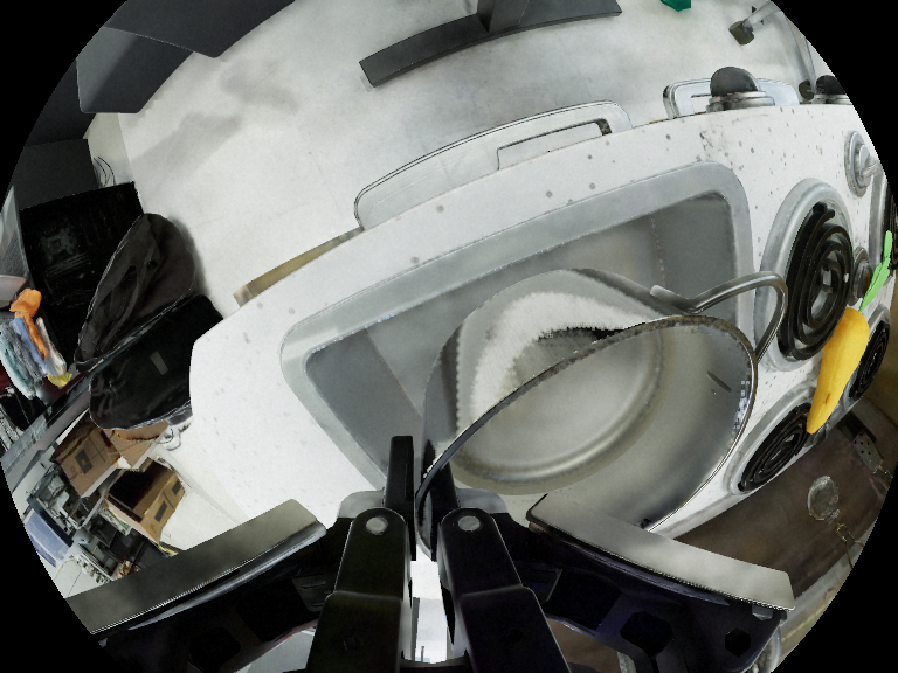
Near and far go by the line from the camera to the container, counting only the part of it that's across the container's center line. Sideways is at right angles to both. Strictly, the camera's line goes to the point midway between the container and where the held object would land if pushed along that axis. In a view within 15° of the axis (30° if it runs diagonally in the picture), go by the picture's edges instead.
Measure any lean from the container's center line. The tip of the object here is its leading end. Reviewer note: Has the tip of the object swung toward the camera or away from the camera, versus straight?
The tip has swung 4° toward the camera.
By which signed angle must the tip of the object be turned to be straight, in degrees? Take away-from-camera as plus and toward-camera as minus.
+4°
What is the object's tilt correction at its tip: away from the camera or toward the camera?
The tip needs 4° away from the camera.
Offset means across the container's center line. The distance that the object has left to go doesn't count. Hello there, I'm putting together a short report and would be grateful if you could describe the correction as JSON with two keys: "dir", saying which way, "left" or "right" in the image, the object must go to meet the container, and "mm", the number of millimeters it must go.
{"dir": "right", "mm": 3}
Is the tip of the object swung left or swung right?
It's swung left.
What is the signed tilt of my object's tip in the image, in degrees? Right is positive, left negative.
-5°
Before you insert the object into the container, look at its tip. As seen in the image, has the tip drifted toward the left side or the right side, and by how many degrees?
The left side, 5 degrees
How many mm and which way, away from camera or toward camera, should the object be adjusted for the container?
20 mm away from the camera.
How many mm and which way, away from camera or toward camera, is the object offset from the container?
20 mm toward the camera.
